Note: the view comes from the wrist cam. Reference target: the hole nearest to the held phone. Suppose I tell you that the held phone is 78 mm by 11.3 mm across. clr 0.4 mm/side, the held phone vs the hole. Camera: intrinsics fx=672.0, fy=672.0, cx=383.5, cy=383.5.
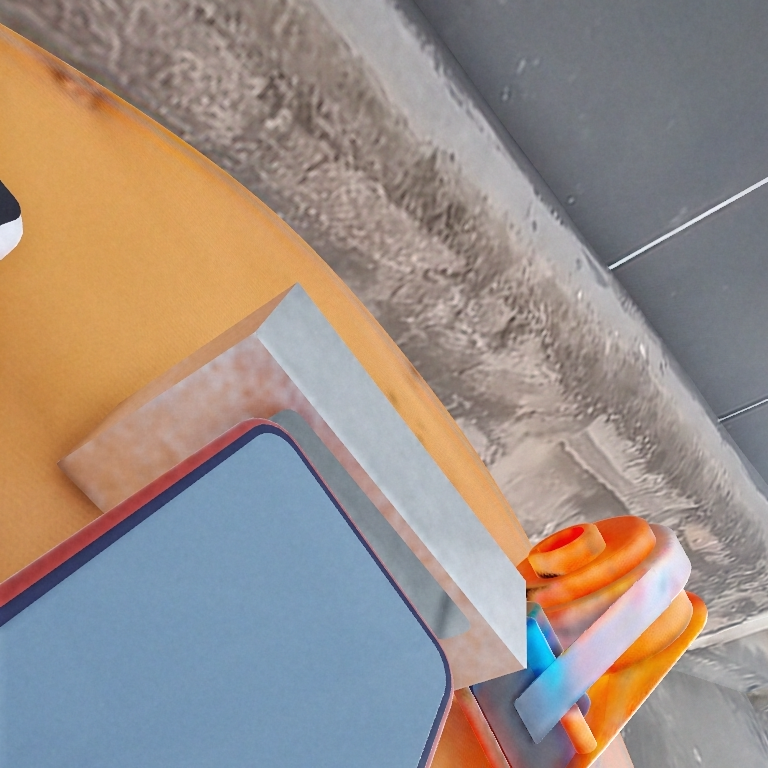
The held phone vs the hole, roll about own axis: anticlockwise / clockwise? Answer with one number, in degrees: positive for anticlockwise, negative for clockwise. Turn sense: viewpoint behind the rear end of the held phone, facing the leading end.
+4

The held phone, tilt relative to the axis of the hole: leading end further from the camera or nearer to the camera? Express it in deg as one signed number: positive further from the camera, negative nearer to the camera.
+6

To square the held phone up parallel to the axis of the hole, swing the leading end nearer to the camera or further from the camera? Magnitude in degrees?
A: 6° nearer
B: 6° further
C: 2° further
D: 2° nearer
A

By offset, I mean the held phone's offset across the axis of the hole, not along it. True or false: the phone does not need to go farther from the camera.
False

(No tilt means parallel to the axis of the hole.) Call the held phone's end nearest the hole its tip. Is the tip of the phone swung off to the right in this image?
Yes.

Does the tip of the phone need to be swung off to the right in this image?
No.

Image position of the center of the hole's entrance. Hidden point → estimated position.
(371, 533)

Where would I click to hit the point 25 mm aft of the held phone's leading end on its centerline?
(307, 612)

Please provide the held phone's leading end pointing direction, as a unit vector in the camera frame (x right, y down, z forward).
[0.34, -0.31, 0.89]

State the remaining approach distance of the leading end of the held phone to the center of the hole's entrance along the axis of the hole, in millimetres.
11.0 mm

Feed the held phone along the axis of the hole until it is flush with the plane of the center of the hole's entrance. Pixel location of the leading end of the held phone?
(364, 516)
